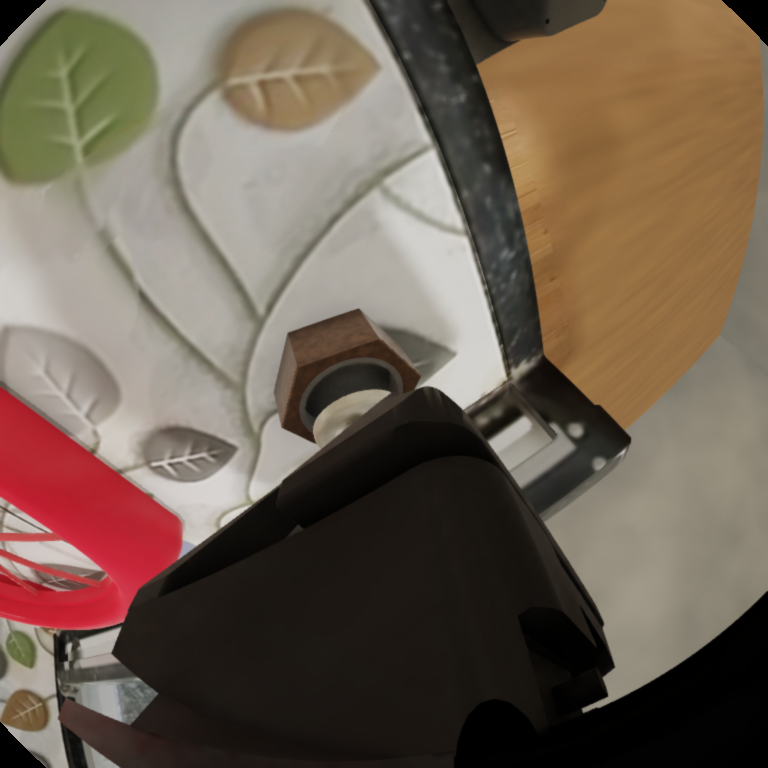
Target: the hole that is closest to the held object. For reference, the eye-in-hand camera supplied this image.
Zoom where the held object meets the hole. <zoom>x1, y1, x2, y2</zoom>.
<zoom>280, 320, 440, 480</zoom>
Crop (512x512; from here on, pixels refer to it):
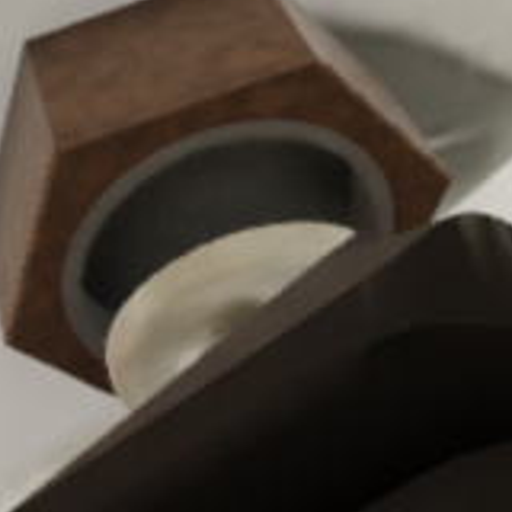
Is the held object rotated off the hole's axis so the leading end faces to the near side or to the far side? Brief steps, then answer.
Leading end at (249, 317)
10 mm back along its center line: (281, 399)
If it were straight, that would be at (282, 390)
The difference has a component of 8.9 px to the far side
At about 6.29 px/mm, that's 8.9 / 6.29 = 1.4 mm
Its tail end leans asin(1.4 / 10) = 8° that way, so its leading end points to the near side
Answer: near side
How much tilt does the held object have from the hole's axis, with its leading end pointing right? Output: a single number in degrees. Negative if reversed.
3
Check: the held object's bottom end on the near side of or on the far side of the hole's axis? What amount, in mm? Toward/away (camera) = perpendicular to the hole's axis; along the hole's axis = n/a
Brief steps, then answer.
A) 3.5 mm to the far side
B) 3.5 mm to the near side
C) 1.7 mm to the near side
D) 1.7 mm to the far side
Leading end at (249, 317), hole at (233, 264)
Gap along the axis ≈ 4.3 mm
Pushed straight in, it lands at (236, 288)
Its miss has a component of 23.5 px to the far side
Scale that way ≈ 6.75 px/mm
Offset = 23.5 / 6.75 = 3.5 mm
Answer: A
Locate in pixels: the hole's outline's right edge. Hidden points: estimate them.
(374, 200)
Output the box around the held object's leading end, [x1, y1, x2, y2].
[104, 216, 388, 401]
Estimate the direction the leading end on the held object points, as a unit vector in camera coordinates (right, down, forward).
[-0.34, -0.73, 0.59]
